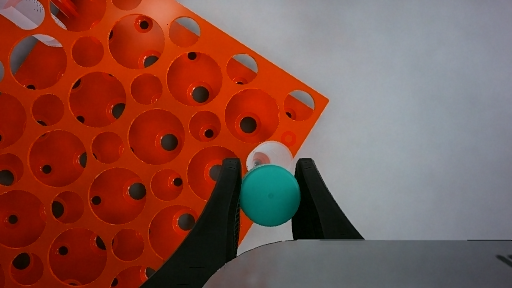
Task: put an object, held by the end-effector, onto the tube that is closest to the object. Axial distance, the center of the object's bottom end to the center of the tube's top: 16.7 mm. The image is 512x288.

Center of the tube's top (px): x=271, y=162
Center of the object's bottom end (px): x=268, y=194
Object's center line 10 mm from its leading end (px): x=270, y=195
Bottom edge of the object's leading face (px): x=268, y=224
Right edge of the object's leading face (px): x=298, y=194
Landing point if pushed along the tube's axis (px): x=264, y=191
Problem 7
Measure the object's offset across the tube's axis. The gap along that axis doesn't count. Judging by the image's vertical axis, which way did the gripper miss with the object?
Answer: Down
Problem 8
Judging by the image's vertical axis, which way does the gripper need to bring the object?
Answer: Up
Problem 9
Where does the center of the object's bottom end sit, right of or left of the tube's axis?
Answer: Left
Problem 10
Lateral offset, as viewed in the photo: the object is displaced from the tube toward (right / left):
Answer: Left
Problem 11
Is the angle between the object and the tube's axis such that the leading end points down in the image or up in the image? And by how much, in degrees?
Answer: 0°
